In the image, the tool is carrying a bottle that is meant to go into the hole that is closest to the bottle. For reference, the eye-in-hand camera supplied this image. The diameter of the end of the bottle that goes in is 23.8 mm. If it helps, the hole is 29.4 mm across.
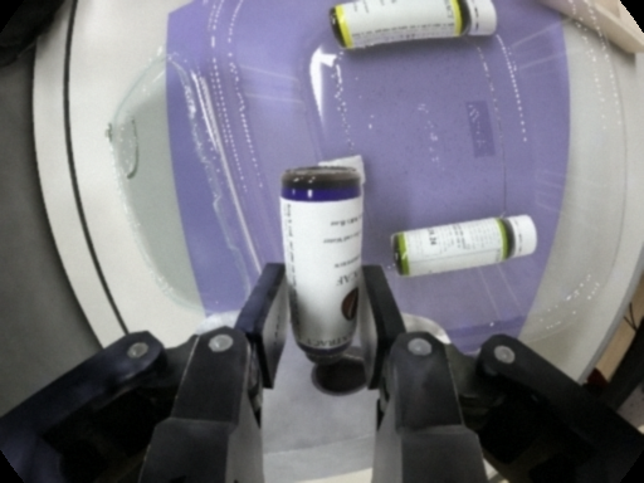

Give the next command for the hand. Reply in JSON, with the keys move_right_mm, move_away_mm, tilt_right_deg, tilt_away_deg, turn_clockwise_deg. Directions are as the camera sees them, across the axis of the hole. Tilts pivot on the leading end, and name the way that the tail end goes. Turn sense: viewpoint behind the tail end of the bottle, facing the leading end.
{"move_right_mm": 5.4, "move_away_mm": 10.7, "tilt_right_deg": -13, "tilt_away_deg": 6, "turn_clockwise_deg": 0}
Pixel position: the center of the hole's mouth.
x=344, y=369
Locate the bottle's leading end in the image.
x=324, y=350
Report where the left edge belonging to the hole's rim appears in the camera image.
x=315, y=378
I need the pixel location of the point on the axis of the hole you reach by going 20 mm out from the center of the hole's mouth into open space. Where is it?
x=334, y=340
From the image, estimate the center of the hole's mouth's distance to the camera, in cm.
13.4 cm
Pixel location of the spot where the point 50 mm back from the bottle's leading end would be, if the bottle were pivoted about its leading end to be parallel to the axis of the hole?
x=284, y=235
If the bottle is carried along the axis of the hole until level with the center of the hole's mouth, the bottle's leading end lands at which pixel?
x=338, y=388
